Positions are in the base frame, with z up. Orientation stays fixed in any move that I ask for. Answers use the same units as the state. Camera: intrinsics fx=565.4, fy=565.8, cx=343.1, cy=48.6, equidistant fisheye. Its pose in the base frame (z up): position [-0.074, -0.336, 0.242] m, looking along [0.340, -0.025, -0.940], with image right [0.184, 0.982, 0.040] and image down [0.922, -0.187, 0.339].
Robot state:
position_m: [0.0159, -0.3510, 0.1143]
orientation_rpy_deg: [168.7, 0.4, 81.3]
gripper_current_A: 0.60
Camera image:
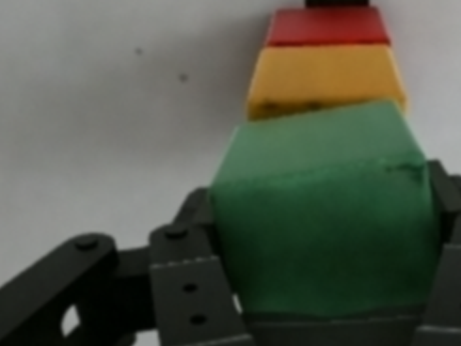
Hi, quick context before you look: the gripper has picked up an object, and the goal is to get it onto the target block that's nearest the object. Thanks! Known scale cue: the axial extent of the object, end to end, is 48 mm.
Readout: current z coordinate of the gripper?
0.1143
